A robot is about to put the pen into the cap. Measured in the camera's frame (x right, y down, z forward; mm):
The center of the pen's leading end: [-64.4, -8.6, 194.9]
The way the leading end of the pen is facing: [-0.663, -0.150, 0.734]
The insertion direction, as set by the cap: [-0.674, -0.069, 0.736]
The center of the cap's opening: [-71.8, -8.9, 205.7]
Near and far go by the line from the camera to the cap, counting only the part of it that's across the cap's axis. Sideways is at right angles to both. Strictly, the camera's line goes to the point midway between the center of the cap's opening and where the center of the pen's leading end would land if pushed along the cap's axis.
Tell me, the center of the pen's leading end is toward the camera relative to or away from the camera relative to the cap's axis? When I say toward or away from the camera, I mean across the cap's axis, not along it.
Toward
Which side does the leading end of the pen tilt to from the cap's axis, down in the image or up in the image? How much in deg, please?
Up, 4.6°
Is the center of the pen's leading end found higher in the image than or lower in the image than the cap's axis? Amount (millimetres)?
0 mm
